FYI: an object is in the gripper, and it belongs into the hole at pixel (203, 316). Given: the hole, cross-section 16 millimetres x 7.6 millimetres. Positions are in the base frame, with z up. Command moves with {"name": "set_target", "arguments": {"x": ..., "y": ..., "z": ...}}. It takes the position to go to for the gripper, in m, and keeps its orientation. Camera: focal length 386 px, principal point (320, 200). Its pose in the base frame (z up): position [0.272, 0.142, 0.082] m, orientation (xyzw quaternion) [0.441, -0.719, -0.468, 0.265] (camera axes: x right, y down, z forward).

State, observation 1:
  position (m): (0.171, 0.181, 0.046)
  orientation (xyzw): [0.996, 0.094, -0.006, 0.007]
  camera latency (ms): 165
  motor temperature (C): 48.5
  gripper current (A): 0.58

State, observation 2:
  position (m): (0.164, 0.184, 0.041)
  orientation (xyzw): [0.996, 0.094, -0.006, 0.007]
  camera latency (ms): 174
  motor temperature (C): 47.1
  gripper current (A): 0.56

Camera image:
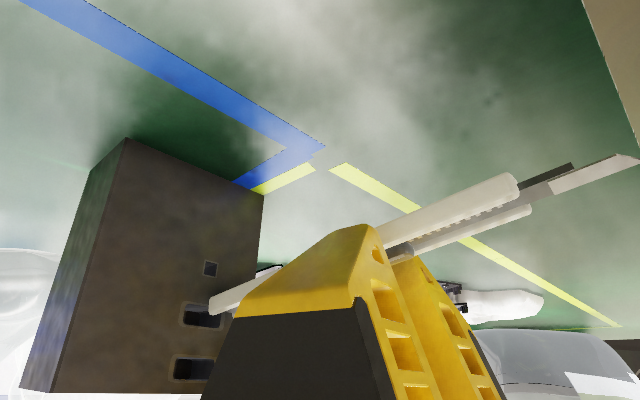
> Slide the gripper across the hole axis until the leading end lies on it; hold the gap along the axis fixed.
{"name": "set_target", "arguments": {"x": 0.171, "y": 0.186, "z": 0.044}}
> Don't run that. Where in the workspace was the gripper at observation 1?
(0.171, 0.181, 0.046)
